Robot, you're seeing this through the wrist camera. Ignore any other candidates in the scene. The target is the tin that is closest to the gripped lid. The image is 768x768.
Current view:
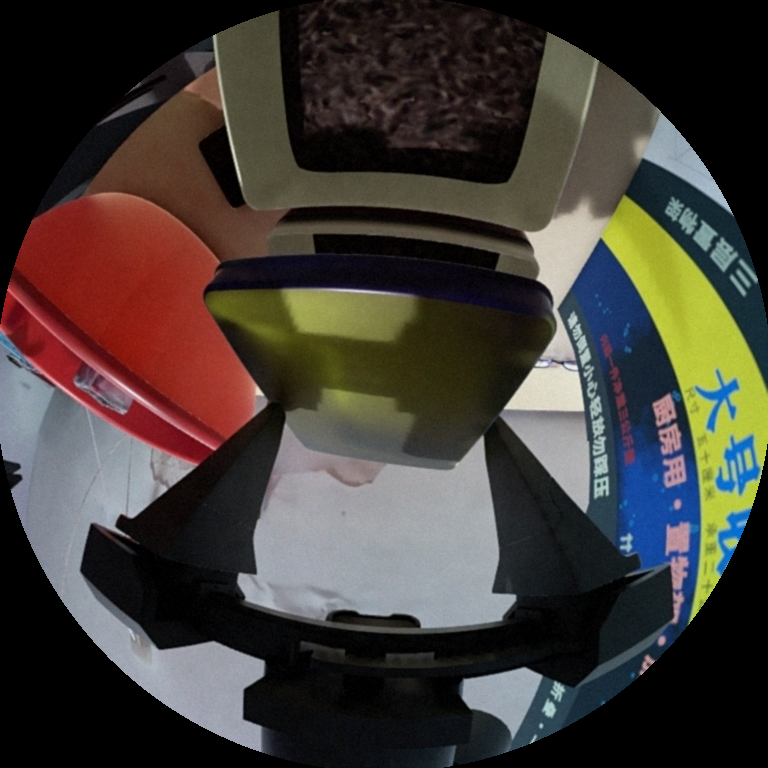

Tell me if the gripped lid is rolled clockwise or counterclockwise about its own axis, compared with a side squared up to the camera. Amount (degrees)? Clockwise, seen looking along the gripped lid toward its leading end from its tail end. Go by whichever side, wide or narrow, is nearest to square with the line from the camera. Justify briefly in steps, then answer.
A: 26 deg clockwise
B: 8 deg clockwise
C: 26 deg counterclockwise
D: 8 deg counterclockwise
Across its leading end, its midline runs from (273, 380) to (489, 408)
Square to the camera, that would run from (269, 372) to (483, 415)
So it's rolled about 8° counterclockwise
So: D

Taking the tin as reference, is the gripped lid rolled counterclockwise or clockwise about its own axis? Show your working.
Across its leading end, its midline runs from (273, 380) to (489, 408)
Matched to the tin, that would run from (272, 378) to (488, 410)
So it's rolled about 2° counterclockwise
So: counterclockwise

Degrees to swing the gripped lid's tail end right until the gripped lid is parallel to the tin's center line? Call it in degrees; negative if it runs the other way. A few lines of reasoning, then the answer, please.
Leading end at (376, 394)
10 mm back along its center line: (372, 416)
If it were straight, that would be at (372, 416)
The difference has a component of 0.6 px left
At about 2.56 px/mm, that's 0.6 / 2.56 = 0.2 mm
Its tail end leans asin(0.2 / 10) = 1° that way, so its leading end points right
So: 1

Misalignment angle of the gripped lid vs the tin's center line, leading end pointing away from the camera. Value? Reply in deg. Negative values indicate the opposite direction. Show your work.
Leading end at (376, 394)
10 mm back along its center line: (372, 416)
If it were straight, that would be at (372, 416)
The difference has a component of 0.3 px toward the camera
At about 1.0 px/mm, that's 0.3 / 1.0 = 0.3 mm
Its tail end leans asin(0.3 / 10) = 2° that way, so its leading end points away from the camera
So: 2
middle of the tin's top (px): (392, 357)
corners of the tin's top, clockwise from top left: (260, 232), (547, 260), (456, 421), (321, 404)
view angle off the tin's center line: 54 deg
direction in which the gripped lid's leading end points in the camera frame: [0.16, -0.83, 0.53]
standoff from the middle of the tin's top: 20.6 mm
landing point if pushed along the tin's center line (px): (383, 354)
